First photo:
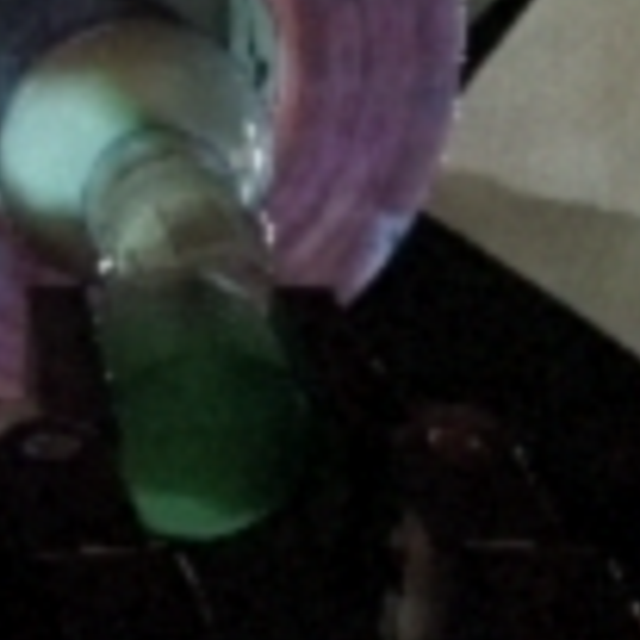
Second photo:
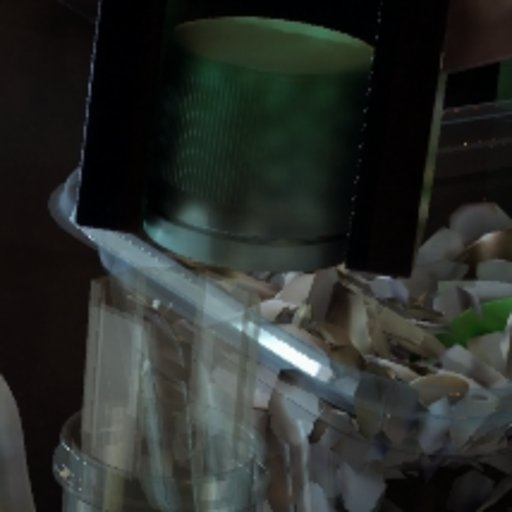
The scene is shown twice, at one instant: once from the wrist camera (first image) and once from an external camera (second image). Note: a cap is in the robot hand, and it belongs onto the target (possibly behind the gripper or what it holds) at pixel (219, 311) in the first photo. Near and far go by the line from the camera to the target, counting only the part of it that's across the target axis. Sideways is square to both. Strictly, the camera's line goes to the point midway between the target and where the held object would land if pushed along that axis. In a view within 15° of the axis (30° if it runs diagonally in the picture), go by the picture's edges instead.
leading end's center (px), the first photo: [170, 355]
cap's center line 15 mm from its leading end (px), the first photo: [191, 414]
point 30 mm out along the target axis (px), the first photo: [279, 421]
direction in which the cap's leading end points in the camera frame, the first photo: [-0.06, -0.34, 0.94]
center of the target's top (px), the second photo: [174, 297]
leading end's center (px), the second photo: [251, 235]
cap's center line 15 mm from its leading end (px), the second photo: [266, 109]
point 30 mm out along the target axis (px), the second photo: [195, 46]
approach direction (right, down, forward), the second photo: [-0.06, 0.94, 0.33]
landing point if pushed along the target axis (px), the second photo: [245, 298]
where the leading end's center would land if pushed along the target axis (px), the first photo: [159, 329]

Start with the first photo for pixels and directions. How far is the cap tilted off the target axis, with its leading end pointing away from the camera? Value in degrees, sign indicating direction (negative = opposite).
-0.1

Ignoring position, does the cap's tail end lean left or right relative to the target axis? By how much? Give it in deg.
1.7° left

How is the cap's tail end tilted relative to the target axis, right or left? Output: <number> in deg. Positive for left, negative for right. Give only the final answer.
1.7

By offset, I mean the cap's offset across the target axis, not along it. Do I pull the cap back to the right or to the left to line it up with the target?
right

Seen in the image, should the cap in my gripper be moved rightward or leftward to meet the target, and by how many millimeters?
Rightward, 8.1 mm
